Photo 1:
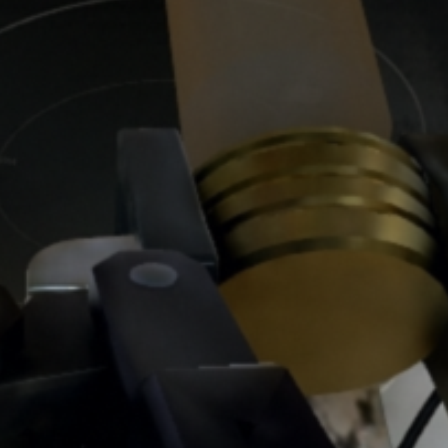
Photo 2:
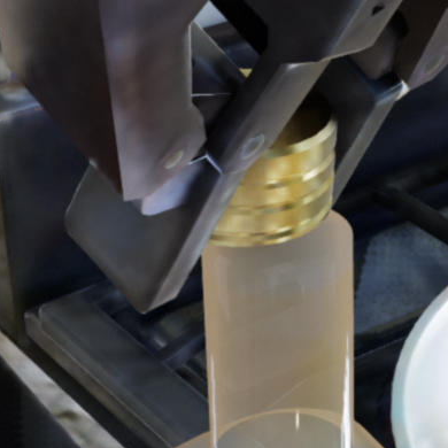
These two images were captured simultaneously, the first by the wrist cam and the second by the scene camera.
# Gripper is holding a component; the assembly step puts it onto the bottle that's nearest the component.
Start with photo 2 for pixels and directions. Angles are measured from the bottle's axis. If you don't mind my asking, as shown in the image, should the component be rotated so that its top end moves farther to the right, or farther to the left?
Its top end should move 3.9° farther to the left.
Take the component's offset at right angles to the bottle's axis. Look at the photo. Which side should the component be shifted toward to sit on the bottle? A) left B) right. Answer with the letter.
B
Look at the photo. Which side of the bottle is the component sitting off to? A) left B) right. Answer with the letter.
A
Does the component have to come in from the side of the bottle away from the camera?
Yes
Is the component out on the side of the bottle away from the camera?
Yes
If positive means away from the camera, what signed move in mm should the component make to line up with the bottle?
-3.5 mm
